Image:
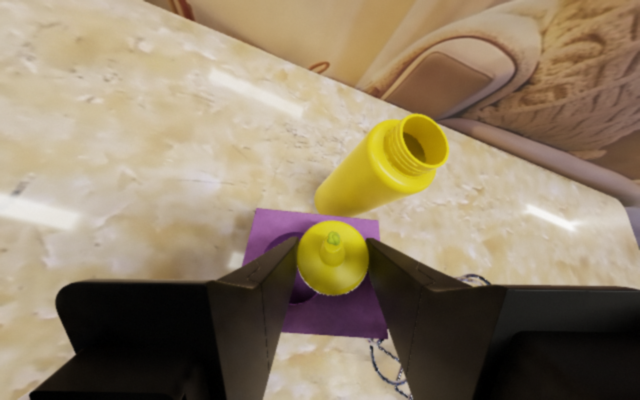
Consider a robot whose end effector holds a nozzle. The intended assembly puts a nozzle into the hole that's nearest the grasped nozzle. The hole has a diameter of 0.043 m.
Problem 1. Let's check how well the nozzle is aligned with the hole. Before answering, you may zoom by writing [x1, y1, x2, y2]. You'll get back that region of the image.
[230, 140, 450, 360]
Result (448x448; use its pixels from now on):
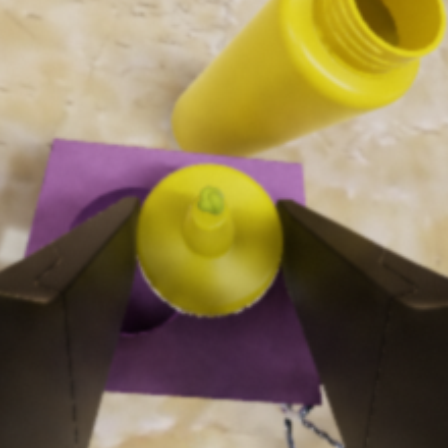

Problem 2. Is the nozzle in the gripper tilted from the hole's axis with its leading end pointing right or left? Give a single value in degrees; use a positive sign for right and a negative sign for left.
+8

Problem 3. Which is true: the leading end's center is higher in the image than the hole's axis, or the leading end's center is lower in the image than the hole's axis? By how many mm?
higher, 2.1 mm

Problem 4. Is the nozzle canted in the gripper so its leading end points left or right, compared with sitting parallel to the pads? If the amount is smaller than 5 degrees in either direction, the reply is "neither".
neither

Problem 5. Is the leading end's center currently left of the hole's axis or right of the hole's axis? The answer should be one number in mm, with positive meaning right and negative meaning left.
+21.8

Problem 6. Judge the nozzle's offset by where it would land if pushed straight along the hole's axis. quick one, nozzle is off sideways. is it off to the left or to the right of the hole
to the right

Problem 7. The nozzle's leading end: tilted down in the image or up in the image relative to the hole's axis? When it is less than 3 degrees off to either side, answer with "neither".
neither
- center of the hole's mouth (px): (132, 255)
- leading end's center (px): (208, 242)
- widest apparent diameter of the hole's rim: 150 px
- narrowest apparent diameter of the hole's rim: 140 px
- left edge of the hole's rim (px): (60, 253)
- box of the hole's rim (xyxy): [60, 187, 202, 335]
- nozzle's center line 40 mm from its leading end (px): (210, 206)
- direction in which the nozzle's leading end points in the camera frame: [0.05, 0.45, 0.89]
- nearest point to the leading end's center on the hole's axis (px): (131, 248)
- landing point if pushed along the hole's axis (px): (202, 249)
